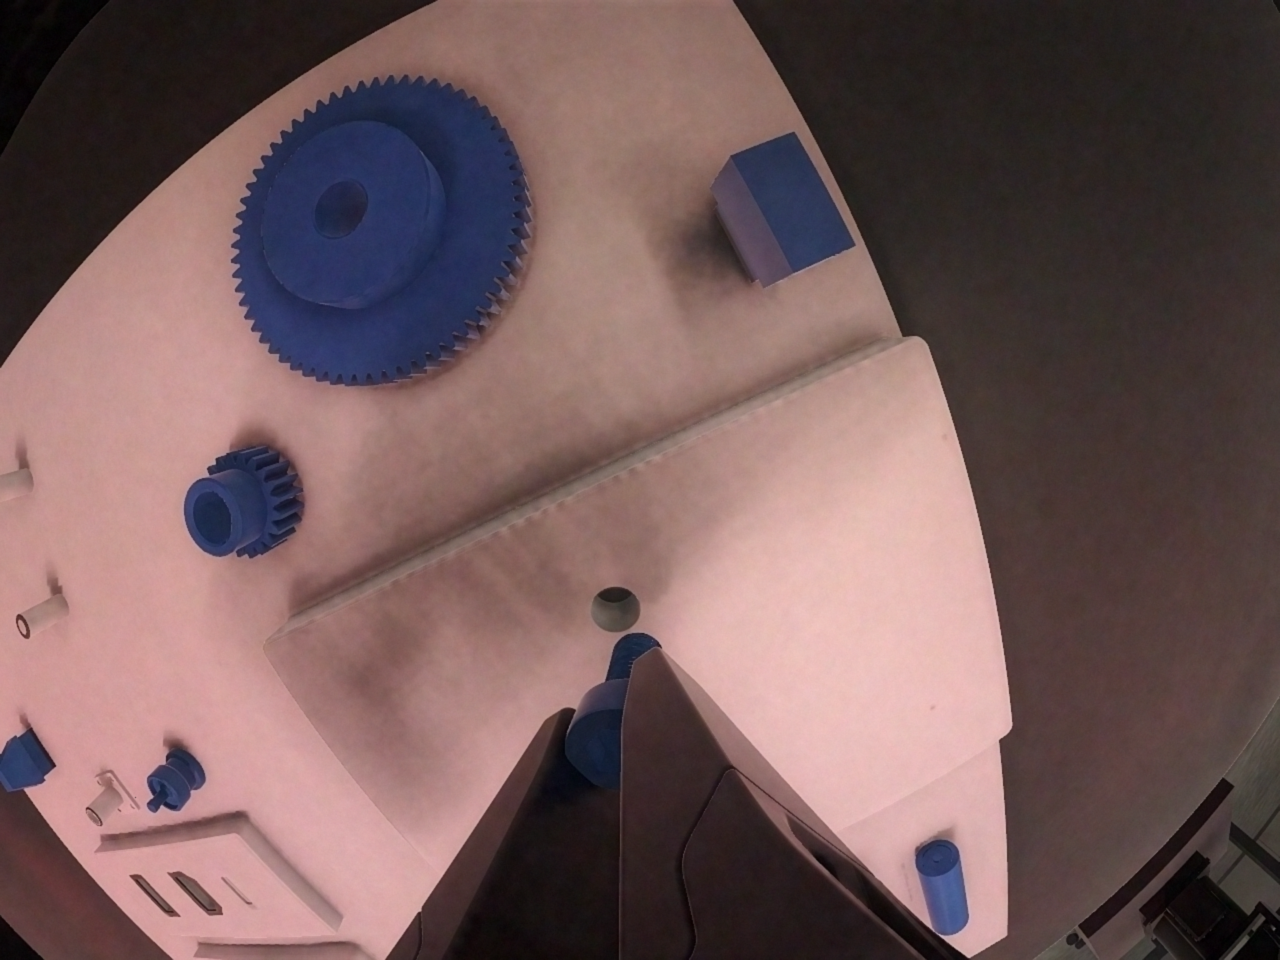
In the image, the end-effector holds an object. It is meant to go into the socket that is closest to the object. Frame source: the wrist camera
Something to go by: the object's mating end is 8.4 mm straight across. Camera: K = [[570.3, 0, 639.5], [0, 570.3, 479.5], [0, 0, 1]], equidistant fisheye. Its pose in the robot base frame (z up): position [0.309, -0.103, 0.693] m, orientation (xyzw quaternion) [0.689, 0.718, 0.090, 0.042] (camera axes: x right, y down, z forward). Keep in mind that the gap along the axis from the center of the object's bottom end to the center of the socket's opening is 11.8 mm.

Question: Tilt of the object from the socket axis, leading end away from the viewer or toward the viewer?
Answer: Away

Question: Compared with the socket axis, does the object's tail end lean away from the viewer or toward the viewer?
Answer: Toward

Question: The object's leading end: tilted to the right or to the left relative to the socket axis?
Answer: Right

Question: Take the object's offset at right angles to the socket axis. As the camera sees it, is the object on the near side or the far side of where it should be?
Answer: the far side

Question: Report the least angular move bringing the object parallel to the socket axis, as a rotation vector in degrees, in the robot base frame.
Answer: [-8, 2, 0]

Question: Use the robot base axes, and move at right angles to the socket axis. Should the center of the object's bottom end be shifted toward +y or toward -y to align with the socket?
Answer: -y

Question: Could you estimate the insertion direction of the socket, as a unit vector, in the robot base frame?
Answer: [0.00, 0.00, -1.00]
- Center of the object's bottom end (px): (638, 653)
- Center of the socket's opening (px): (615, 610)
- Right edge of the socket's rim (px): (640, 608)
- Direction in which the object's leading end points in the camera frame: [0.08, -0.15, 0.99]
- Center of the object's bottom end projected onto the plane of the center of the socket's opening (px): (634, 623)
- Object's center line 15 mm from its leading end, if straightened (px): (644, 702)
